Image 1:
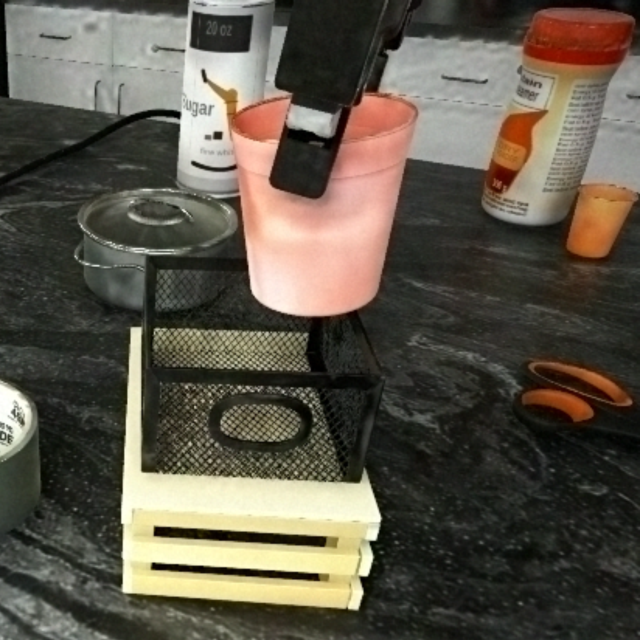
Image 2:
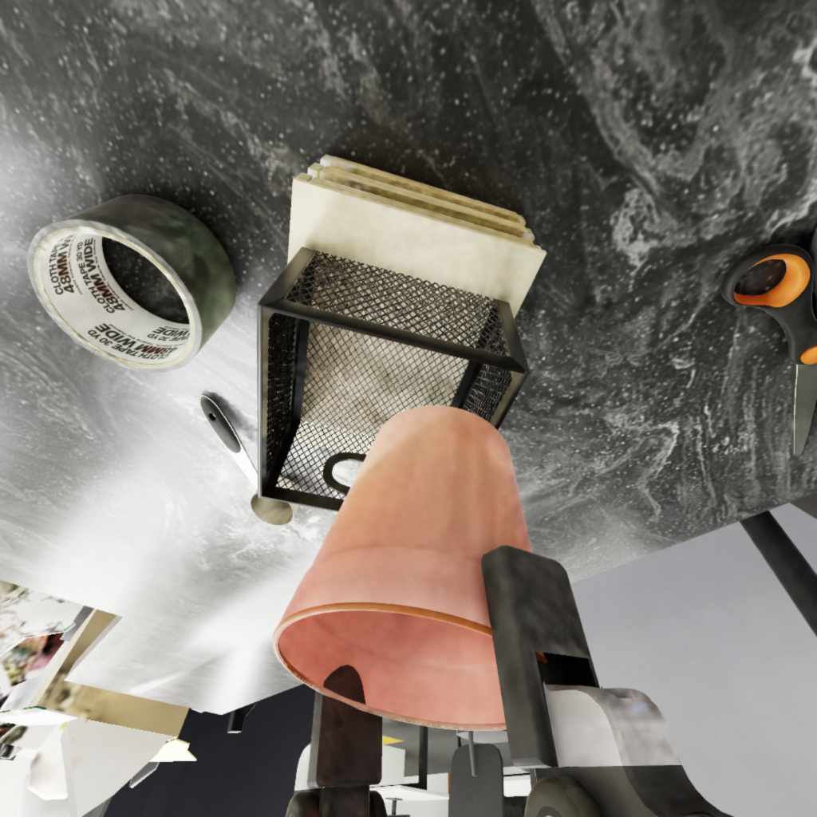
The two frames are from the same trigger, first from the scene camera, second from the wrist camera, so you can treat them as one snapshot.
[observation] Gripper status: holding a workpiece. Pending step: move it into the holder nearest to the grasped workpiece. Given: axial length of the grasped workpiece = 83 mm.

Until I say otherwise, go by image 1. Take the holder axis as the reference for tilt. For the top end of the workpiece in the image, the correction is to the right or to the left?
right

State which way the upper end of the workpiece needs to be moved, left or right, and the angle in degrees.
Right, 7 degrees

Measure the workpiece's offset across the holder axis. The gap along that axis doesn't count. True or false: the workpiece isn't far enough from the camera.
False

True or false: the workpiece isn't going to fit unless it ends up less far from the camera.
True

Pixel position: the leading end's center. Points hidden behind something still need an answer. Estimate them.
(313, 290)

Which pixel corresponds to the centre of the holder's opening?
(250, 308)

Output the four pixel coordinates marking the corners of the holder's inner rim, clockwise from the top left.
(148, 256), (331, 260), (381, 374), (150, 366)

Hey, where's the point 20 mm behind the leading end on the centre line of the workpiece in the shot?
(314, 251)

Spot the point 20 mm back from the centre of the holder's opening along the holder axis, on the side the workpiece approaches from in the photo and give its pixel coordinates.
(255, 269)

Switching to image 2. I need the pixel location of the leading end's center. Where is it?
(440, 456)

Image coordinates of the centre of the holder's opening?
(370, 445)

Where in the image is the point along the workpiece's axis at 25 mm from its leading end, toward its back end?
(434, 503)

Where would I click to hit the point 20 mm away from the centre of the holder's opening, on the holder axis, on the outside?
(364, 481)

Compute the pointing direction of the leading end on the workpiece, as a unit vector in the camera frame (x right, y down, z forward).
[0.16, -0.61, 0.78]

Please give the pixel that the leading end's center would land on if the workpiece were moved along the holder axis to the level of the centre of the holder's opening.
(440, 446)

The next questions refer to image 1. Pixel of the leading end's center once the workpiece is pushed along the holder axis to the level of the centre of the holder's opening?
(311, 301)

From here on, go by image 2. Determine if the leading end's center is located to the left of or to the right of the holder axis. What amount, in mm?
30.4 mm right

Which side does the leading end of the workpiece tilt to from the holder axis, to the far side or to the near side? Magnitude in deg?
2° to the far side
